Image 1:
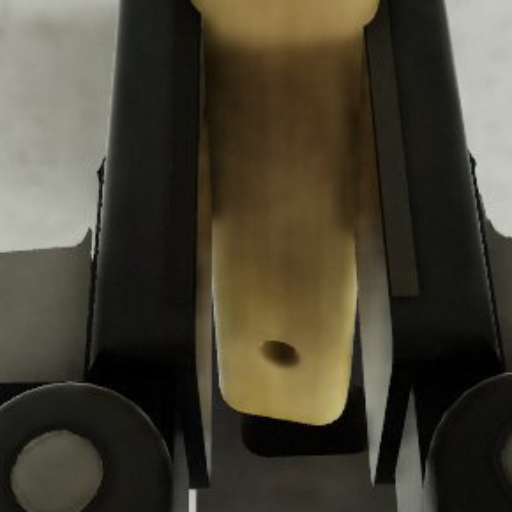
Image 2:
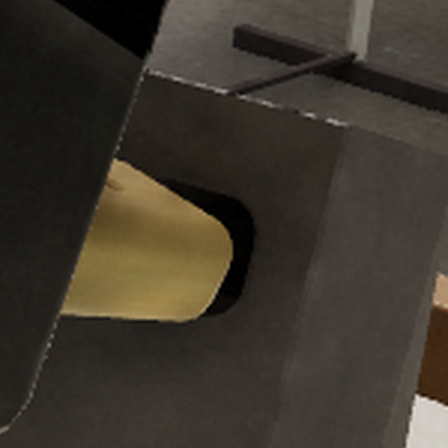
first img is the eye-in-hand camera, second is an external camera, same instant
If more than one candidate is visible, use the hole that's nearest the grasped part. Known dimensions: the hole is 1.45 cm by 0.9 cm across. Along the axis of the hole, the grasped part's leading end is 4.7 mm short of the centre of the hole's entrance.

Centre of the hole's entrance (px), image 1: (307, 419)
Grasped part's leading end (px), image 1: (284, 396)
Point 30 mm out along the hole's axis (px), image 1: (313, 233)
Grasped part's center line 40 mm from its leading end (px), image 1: (286, 118)
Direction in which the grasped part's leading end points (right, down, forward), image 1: [0.04, 0.71, 0.70]
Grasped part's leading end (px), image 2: (162, 242)
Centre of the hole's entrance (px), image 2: (163, 240)
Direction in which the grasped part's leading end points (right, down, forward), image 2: [0.32, -0.07, 0.94]
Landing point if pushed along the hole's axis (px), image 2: (192, 246)
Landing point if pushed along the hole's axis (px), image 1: (284, 421)
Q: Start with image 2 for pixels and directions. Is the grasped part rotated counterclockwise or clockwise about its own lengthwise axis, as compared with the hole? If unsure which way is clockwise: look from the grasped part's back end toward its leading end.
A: Clockwise
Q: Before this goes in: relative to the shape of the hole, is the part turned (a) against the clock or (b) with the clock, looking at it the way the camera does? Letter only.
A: b
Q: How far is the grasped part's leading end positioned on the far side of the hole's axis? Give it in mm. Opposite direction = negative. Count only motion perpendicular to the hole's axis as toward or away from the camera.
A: -2
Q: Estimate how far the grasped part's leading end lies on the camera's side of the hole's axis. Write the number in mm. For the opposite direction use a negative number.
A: 2
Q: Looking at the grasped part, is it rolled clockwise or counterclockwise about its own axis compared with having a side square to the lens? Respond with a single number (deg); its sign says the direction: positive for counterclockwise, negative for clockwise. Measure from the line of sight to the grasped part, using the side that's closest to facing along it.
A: -22
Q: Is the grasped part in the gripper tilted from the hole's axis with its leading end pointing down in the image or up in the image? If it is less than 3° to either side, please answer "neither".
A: neither
